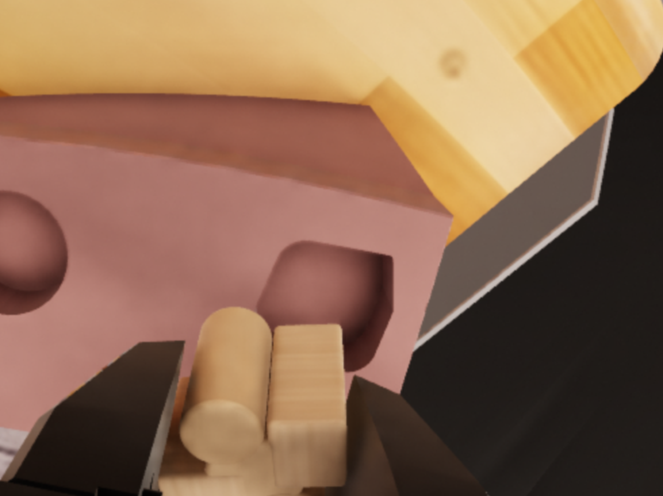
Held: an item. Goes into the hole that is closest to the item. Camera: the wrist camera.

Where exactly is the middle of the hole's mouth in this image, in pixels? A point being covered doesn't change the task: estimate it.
(324, 307)

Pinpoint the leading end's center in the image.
(261, 374)

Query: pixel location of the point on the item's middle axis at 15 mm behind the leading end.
(256, 429)

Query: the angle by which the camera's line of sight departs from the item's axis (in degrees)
36

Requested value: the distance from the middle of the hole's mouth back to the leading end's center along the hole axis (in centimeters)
3.12

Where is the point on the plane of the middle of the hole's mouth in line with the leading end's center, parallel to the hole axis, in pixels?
(262, 310)

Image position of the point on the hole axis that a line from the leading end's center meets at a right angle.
(337, 370)

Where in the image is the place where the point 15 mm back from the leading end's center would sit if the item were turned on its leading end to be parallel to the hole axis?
(260, 416)

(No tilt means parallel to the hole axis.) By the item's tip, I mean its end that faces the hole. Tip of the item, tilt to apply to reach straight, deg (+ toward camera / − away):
-10°

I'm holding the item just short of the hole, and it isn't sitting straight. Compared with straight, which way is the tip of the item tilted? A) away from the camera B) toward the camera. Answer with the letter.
B

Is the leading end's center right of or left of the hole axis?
Left

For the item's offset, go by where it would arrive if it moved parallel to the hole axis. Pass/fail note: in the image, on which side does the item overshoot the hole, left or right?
Left

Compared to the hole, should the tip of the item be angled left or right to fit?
Left.

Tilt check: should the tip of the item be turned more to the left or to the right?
left
